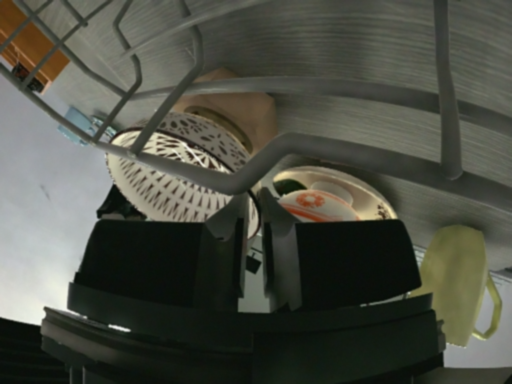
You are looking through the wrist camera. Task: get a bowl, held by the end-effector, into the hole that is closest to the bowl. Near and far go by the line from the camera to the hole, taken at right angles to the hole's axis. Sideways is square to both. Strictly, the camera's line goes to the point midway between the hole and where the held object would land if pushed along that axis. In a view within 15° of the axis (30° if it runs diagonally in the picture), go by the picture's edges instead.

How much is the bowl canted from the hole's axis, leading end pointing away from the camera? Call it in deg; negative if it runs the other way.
23

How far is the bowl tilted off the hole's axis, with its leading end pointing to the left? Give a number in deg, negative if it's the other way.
1

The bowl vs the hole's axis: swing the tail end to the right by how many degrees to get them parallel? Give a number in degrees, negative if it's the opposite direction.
-1
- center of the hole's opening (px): (216, 133)
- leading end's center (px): (210, 142)
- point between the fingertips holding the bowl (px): (257, 183)
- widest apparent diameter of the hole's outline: 66 px
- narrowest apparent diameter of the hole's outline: 26 px
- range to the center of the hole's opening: 19.0 cm
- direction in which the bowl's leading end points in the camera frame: [0.26, -0.76, 0.60]
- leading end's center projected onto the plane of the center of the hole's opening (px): (216, 132)
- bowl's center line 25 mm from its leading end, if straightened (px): (193, 167)
